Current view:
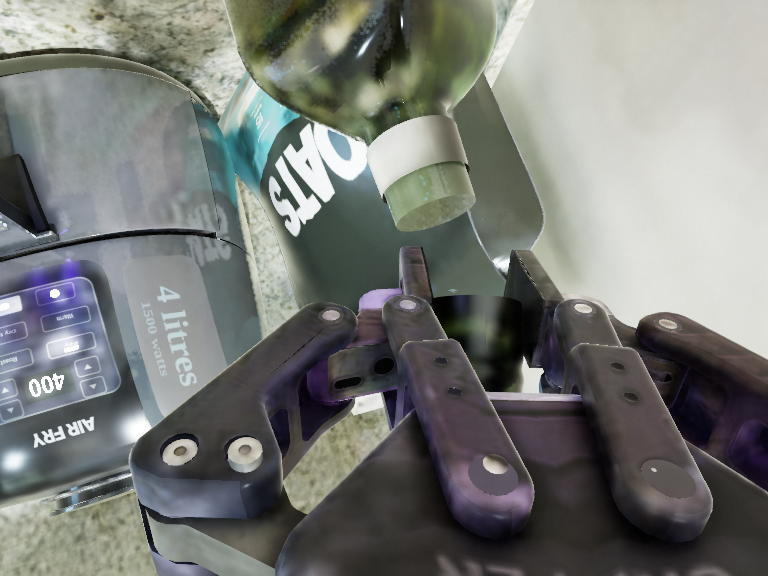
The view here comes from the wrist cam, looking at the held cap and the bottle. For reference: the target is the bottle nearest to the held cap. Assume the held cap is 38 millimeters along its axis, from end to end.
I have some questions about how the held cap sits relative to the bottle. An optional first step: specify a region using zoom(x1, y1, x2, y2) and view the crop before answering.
zoom(360, 100, 610, 350)
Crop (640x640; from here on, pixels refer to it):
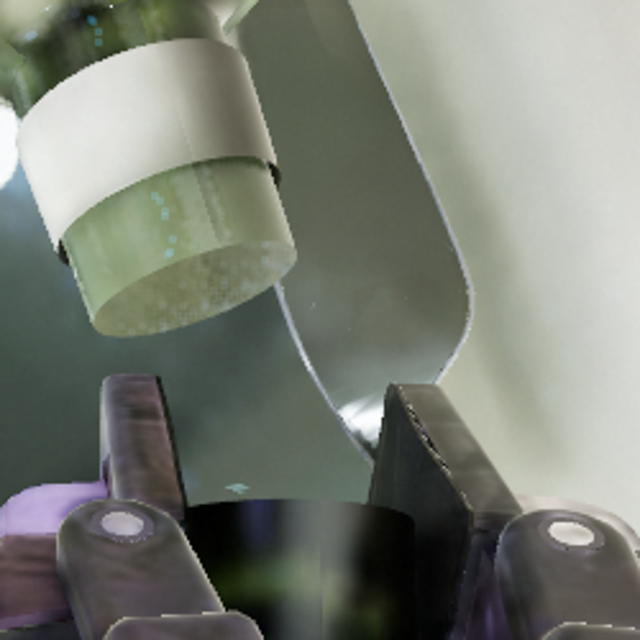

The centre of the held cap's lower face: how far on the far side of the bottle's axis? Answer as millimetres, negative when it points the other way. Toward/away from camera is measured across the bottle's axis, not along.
-5.4

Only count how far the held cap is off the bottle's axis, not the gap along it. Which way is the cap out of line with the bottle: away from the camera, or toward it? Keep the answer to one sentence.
It is out of line toward the camera.

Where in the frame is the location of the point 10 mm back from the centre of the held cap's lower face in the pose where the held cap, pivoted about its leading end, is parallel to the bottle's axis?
(309,606)

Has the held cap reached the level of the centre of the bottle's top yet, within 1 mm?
No

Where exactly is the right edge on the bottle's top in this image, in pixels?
(298,253)

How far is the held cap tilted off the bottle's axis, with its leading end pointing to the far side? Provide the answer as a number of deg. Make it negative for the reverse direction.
+5

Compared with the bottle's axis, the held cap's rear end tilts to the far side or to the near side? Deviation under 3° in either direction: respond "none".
Near side

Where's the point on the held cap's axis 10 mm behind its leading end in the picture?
(282,609)

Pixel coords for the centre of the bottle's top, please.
(194,291)

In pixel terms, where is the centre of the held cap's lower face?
(281,525)

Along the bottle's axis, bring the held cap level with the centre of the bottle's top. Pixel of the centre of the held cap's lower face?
(194,277)

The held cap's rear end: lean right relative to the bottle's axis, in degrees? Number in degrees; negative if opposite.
-18

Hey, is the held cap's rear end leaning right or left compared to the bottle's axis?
Left
